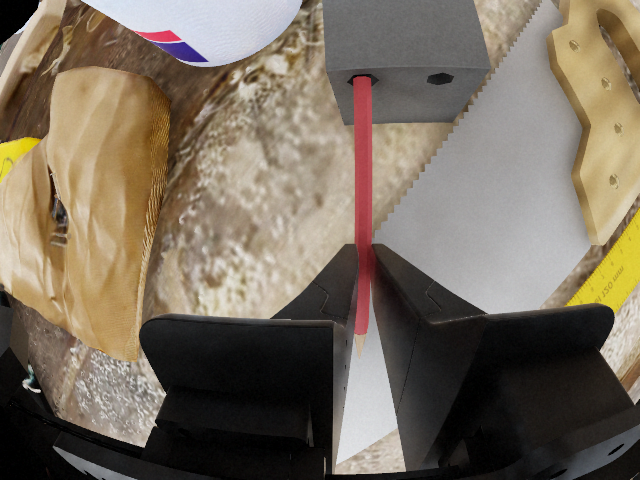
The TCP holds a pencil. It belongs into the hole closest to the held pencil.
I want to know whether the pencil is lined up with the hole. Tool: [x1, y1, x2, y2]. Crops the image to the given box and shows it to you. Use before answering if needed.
[290, 40, 400, 150]
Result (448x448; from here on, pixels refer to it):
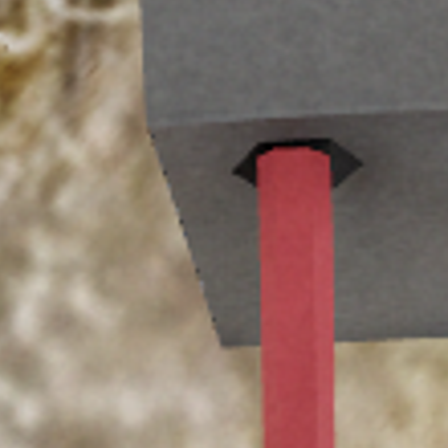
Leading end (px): [293, 156]
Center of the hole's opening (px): [297, 167]
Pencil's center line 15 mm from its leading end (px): [297, 329]
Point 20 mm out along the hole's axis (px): [313, 383]
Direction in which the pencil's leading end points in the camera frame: [-0.01, -0.97, -0.23]
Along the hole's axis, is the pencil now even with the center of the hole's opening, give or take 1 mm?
Yes
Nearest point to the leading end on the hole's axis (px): [298, 173]
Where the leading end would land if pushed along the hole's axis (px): [293, 150]
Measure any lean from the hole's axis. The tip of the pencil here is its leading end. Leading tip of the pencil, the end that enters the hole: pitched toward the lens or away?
Toward the lens
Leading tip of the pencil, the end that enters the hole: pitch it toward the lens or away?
Away
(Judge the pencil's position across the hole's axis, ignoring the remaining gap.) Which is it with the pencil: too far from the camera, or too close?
Too close to the camera, 3.3 mm.
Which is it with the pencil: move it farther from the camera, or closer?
Move it farther from the camera, 3.3 mm.
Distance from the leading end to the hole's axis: 3.3 mm
